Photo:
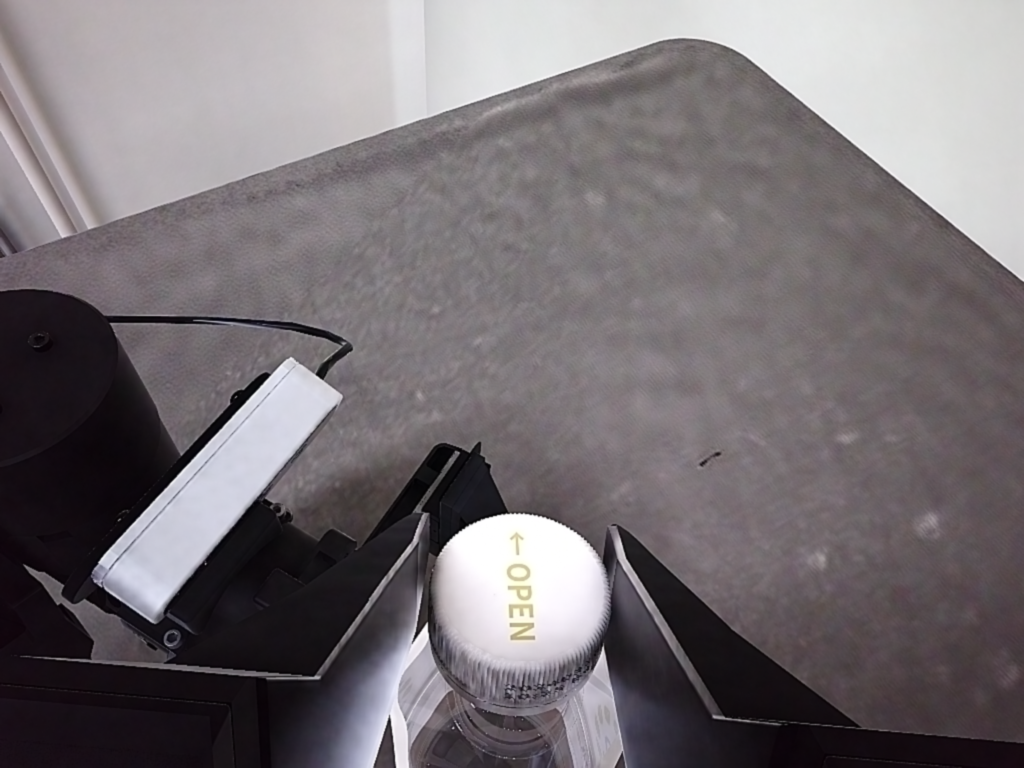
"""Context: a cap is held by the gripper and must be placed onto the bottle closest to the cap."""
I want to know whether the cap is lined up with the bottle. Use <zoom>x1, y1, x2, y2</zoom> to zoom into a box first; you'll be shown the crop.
<zoom>310, 418, 660, 768</zoom>
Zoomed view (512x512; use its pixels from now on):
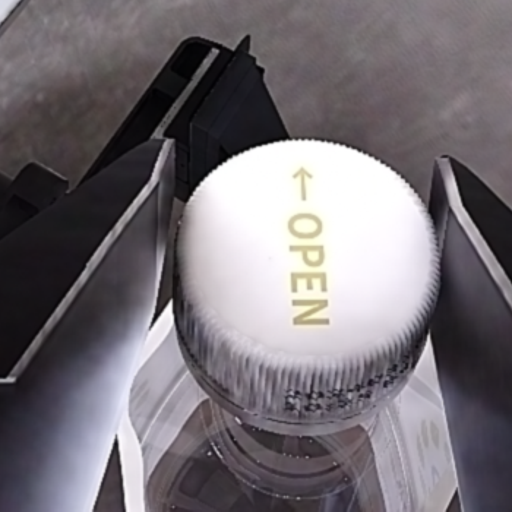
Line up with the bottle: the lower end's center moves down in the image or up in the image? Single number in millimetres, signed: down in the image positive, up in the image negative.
-1.5
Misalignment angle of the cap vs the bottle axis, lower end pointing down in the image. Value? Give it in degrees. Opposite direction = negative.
13.7
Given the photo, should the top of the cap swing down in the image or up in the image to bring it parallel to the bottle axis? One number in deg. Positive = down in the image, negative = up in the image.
13.7
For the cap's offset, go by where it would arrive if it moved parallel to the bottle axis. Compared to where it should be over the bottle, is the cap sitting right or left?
left
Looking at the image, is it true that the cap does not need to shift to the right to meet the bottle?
No
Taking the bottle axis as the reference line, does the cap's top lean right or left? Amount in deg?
Right, 1.1°
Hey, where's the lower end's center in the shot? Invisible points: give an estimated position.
(299, 312)
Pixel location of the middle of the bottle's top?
(304, 366)
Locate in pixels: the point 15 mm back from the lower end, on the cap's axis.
(309, 242)
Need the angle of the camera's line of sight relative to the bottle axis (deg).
13.8°
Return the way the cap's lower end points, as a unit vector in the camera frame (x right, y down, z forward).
[-0.07, 0.74, 0.67]
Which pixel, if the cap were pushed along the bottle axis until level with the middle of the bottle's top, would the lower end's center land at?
(287, 376)
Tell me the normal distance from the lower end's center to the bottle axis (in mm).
2.9 mm
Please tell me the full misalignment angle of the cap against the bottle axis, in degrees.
13.7°
